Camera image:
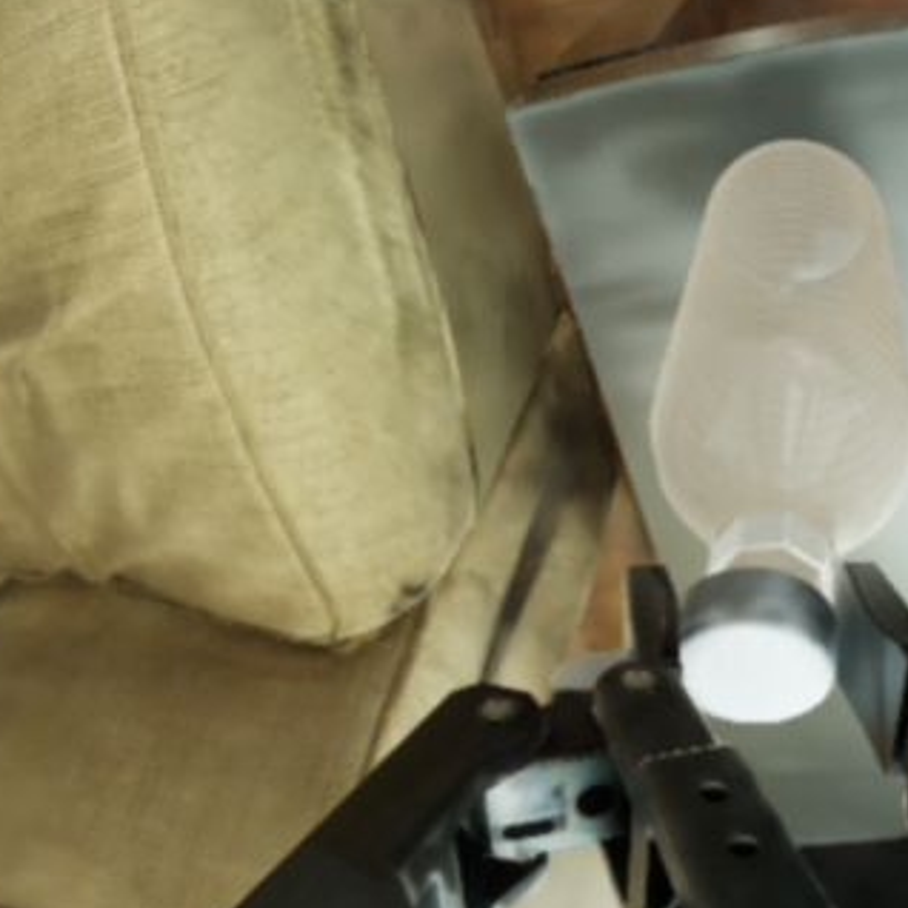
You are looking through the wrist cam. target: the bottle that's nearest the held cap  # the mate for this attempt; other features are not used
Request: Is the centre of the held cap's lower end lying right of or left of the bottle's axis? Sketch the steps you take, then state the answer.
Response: Leading end at (755, 622), bottle at (769, 589)
Gap along the axis ≈ 9.0 mm
Pushed straight on, it lands at (758, 589)
Its miss has a component of 10.7 px left
Scale that way ≈ 5.19 px/mm
Offset = 10.7 / 5.19 = 2.1 mm
=> left
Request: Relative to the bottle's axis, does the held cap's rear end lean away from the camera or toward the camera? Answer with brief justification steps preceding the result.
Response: Leading end at (755, 622)
10 mm back along its center line: (751, 664)
If it were straight, that would be at (751, 662)
The difference has a component of 2.6 px away from the camera
At about 3.8 px/mm, that's 2.6 / 3.8 = 0.7 mm
Its rear end leans asin(0.7 / 10) = 4° that way, so its leading end points toward the camera
=> away
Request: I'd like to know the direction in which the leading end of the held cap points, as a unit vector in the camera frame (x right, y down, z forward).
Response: [0.21, -0.71, 0.68]
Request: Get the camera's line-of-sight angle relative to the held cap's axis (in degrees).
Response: 49°
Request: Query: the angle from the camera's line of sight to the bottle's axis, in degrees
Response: 43°
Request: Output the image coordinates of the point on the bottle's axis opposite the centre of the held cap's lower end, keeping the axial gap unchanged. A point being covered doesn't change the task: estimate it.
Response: (766, 623)
